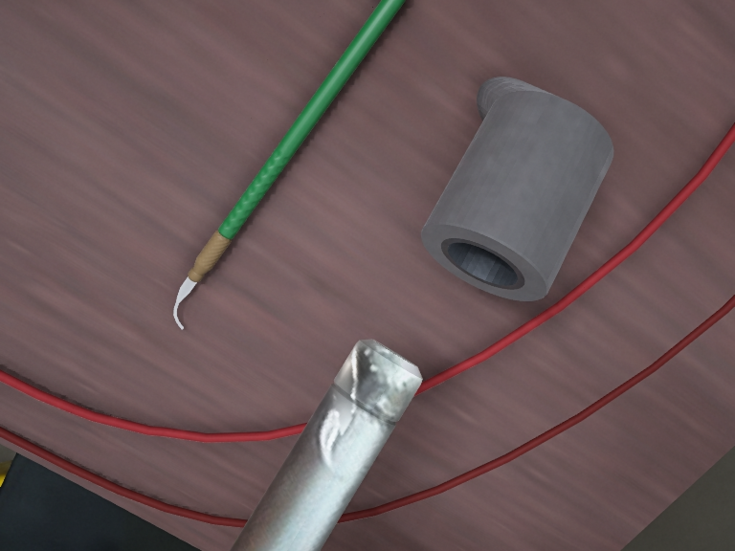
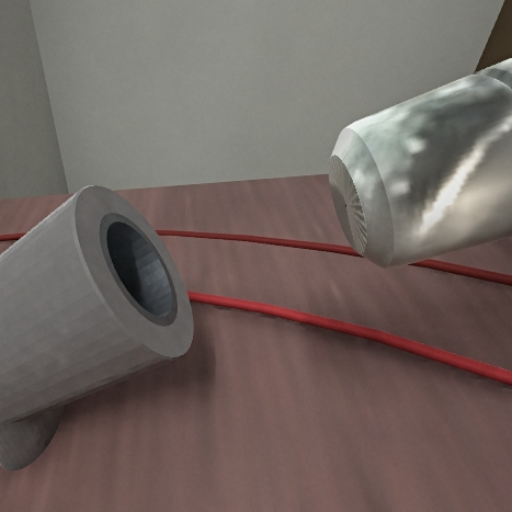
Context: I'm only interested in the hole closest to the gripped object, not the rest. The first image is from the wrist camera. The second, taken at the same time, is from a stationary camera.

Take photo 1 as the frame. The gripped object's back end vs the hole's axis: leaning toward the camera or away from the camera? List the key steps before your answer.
If it were straight, the gripped object would be seen about 78° from end-on
It's seen about 92° from end-on
Its back end leans 92 - 78 = 14° away from the camera, so its leading end points toward the camera
Answer: away
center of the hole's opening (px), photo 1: [482, 264]
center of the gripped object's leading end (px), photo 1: [394, 352]
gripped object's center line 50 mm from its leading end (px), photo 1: [302, 504]
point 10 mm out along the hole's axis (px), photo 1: [467, 292]
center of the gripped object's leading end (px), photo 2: [345, 205]
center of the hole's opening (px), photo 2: [141, 268]
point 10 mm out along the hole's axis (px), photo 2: [181, 244]
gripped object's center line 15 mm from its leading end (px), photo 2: [474, 162]
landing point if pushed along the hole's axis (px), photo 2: [147, 307]
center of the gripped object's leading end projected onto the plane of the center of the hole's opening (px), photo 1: [451, 248]
